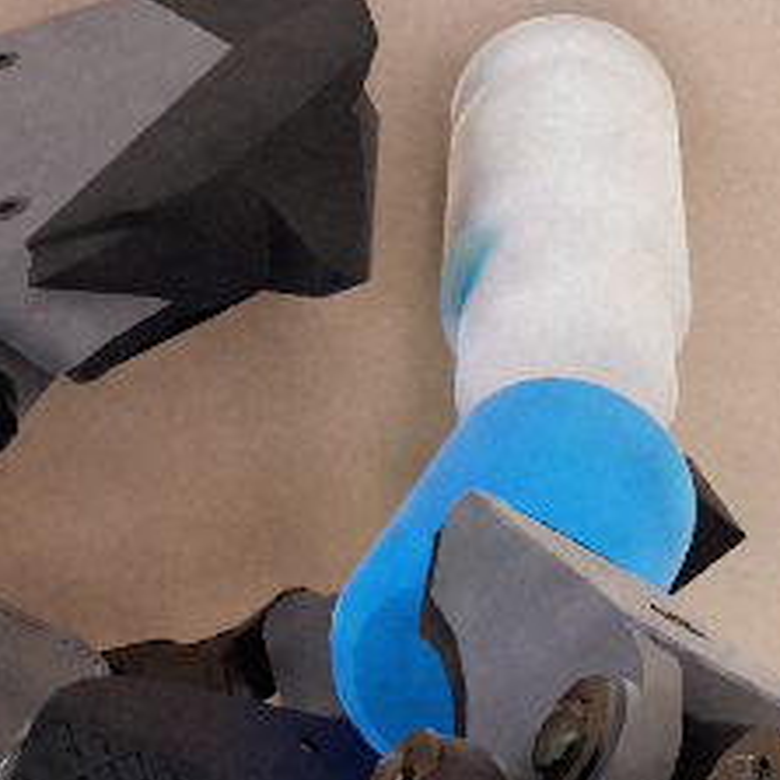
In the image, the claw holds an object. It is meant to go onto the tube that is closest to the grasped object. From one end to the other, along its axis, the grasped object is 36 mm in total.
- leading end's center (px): (567, 497)
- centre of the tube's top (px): (566, 401)
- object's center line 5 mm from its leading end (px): (554, 520)
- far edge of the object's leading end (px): (563, 612)
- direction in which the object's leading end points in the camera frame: [0.21, -0.47, 0.86]
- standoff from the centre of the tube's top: 13.5 mm
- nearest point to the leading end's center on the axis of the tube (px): (567, 482)
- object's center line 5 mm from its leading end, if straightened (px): (568, 529)
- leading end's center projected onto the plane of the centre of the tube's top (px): (567, 416)
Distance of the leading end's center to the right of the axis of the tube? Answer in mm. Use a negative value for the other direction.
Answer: +0.1
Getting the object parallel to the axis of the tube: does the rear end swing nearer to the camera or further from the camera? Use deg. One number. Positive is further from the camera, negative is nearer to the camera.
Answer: +11
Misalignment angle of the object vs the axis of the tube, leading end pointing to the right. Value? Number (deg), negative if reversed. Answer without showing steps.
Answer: +14
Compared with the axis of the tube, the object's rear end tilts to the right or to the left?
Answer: left
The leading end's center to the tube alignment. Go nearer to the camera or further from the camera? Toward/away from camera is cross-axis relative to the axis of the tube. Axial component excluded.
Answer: nearer
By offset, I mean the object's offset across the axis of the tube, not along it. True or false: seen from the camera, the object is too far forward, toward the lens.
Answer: False
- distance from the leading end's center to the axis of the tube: 1.7 mm
